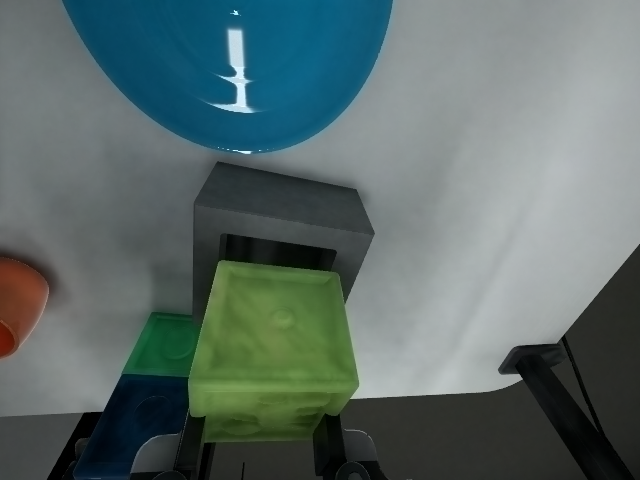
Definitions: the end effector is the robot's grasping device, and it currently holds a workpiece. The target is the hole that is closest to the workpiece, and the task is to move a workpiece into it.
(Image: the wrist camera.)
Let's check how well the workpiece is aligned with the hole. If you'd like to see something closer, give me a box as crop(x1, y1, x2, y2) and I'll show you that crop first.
crop(100, 180, 390, 470)
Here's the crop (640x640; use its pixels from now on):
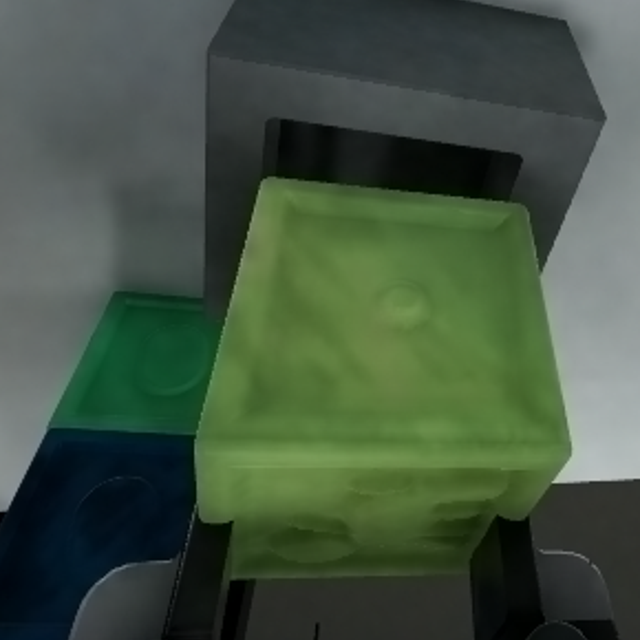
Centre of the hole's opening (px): (380, 229)
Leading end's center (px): (381, 269)
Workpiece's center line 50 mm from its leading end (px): (371, 504)
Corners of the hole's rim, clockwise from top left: (264, 115), (524, 154), (468, 316), (252, 295)
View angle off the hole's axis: 43°
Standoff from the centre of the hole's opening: 10.0 mm
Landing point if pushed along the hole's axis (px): (383, 238)

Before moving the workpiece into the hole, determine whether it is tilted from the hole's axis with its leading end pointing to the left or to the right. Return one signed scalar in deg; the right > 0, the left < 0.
-1

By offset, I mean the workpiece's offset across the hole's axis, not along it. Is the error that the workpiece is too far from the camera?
Yes

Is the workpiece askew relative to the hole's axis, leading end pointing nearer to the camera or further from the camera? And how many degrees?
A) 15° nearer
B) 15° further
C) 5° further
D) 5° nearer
D

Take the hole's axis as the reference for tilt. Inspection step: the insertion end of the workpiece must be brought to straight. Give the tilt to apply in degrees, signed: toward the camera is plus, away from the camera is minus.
-5°

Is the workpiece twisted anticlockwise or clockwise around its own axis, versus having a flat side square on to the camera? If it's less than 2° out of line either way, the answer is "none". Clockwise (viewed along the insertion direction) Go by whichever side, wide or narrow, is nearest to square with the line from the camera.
Clockwise
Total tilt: 5°
